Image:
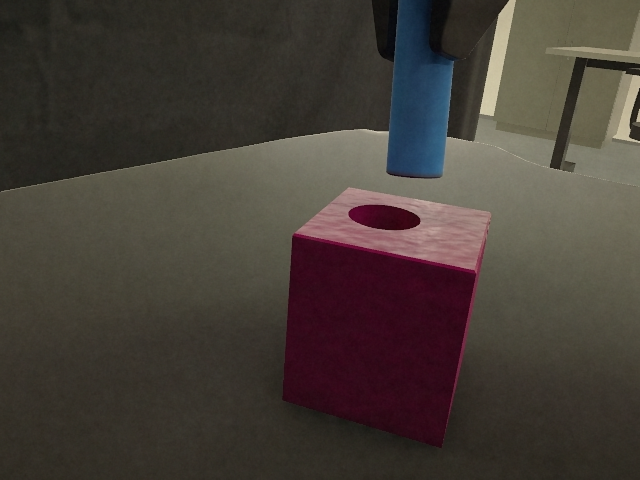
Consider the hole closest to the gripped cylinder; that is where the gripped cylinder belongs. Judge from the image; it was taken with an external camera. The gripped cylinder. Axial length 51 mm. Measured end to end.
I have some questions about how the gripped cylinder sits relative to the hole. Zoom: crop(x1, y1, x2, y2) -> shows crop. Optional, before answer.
crop(300, 0, 620, 320)
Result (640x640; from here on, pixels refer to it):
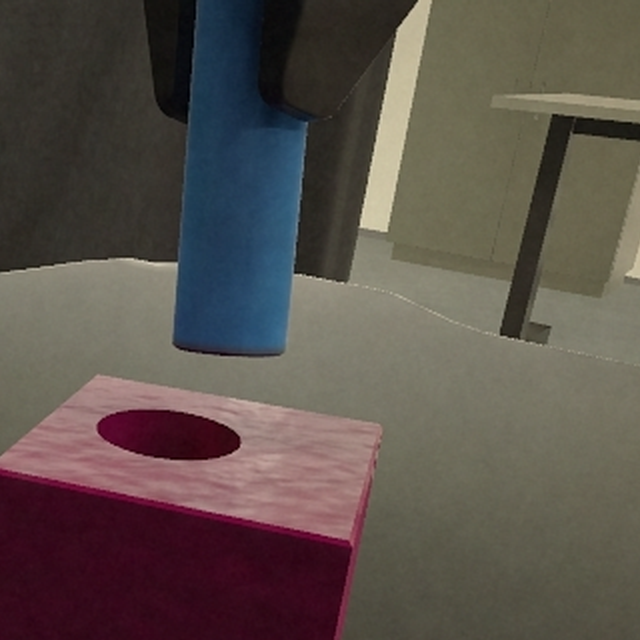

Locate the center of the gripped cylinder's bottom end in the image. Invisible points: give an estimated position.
[228, 351]

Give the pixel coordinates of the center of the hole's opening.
[168, 433]

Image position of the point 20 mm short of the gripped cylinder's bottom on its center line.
[241, 206]

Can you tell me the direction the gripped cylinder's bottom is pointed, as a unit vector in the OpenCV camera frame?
[-0.05, 0.98, 0.20]

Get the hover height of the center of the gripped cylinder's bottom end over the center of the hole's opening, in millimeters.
11.2

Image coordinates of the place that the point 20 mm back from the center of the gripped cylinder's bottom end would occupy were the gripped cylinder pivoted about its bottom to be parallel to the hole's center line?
[249, 208]

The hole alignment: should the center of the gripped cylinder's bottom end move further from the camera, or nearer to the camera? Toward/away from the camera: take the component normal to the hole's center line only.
Nearer

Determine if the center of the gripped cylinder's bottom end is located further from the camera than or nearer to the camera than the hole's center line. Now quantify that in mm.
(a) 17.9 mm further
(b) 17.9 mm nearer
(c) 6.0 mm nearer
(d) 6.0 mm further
d

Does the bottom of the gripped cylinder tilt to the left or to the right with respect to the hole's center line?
Right

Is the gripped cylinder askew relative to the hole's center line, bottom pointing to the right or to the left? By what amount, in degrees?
3 degrees right

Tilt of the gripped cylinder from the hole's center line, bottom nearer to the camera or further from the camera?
Nearer

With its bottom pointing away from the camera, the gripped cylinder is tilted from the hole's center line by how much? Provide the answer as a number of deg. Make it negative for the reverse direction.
-10
